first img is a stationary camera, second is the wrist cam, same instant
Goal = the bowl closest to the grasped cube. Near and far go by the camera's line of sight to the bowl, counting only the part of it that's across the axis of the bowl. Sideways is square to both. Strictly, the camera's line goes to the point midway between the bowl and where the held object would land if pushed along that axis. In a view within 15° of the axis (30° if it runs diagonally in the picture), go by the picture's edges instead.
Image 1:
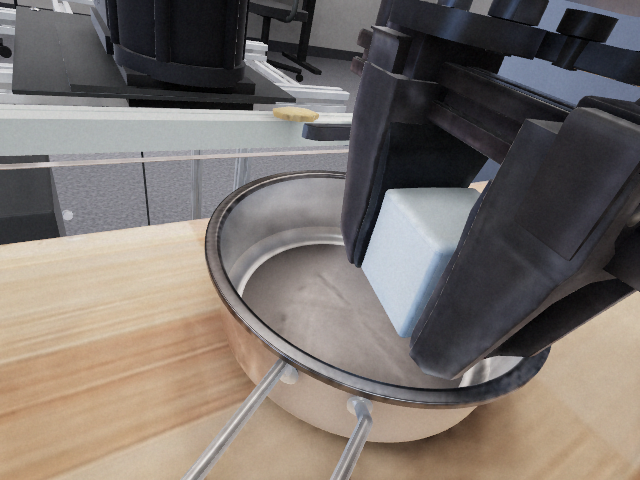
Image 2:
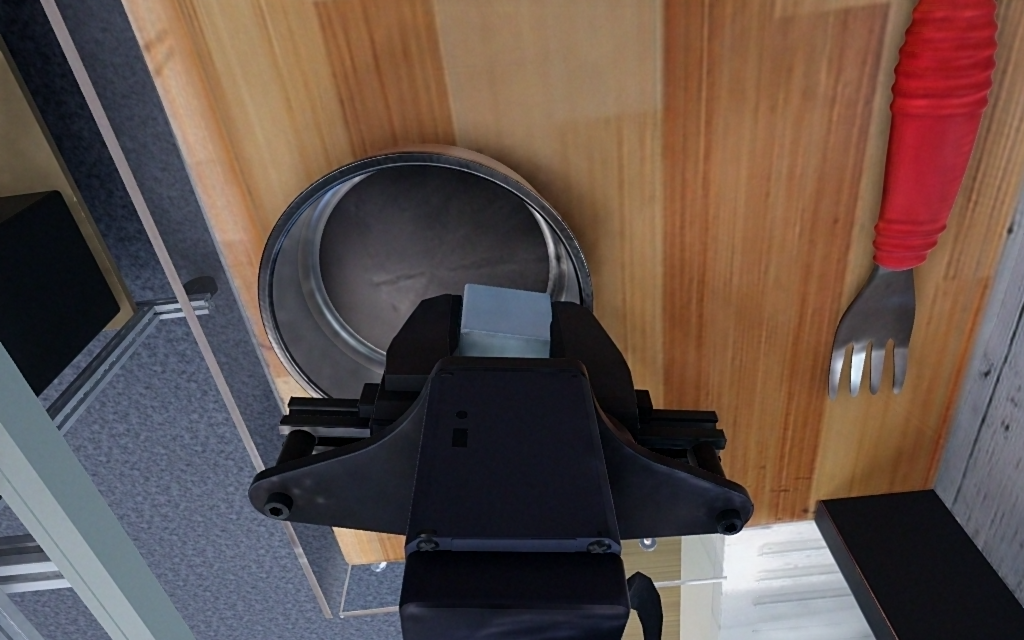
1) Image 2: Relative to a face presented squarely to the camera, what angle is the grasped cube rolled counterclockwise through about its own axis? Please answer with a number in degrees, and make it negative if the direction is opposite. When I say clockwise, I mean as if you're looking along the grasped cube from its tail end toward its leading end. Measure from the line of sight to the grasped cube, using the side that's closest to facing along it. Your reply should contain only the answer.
-7

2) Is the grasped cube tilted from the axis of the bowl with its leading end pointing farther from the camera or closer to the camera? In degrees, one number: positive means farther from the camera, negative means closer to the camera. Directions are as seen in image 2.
-2

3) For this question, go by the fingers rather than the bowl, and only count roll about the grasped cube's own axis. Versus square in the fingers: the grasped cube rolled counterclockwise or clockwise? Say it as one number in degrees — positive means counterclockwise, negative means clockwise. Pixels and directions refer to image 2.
-5
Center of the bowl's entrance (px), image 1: [379, 246]
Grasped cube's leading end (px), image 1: [423, 294]
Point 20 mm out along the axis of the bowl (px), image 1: [402, 184]
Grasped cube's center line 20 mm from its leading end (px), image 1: [454, 226]
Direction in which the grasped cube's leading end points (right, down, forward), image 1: [-0.17, 0.80, 0.57]
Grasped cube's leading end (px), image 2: [502, 323]
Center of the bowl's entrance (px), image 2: [427, 316]
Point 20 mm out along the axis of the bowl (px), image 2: [420, 356]
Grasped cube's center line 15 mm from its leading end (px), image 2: [501, 355]
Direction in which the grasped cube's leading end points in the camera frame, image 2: [0.00, -0.56, 0.83]
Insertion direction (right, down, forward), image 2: [-0.02, -0.53, 0.85]
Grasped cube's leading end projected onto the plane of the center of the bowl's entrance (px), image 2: [502, 319]
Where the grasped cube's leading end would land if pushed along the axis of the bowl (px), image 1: [420, 301]
